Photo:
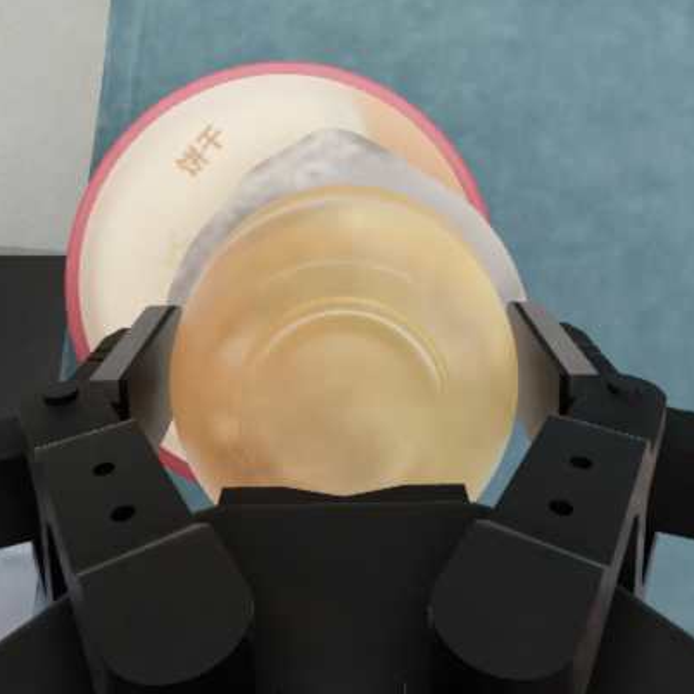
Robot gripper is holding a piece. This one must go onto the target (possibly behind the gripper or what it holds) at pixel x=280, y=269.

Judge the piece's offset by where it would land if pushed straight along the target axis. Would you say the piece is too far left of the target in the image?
No
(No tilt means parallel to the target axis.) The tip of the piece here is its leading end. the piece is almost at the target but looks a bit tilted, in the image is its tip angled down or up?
its tip is angled up.
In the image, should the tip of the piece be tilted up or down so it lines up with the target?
down
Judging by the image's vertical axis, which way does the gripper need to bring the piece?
Up
